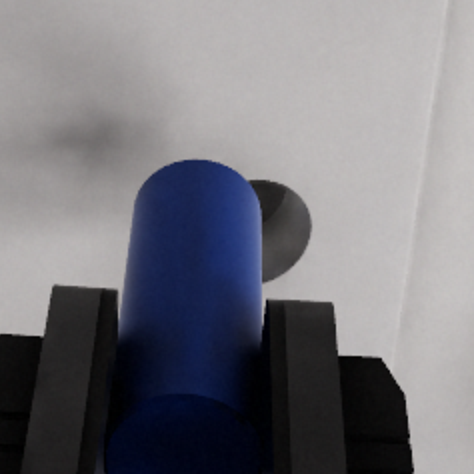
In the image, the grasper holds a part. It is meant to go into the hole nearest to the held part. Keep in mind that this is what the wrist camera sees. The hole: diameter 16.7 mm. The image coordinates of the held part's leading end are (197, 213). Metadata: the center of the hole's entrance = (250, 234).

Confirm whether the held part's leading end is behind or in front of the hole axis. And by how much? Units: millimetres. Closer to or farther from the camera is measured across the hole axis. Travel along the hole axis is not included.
13.8 mm in front

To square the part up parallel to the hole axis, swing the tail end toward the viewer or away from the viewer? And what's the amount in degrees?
5° away

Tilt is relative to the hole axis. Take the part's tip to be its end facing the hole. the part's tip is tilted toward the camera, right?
no

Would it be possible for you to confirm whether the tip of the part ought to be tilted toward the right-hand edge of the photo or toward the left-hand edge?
It ought to be tilted toward the left-hand edge.

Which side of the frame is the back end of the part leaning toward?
Left
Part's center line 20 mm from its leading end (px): (191, 300)
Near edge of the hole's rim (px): (232, 185)
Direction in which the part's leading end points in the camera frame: [0.06, -0.50, 0.87]
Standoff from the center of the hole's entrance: 11.9 mm
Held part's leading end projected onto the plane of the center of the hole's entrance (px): (180, 168)
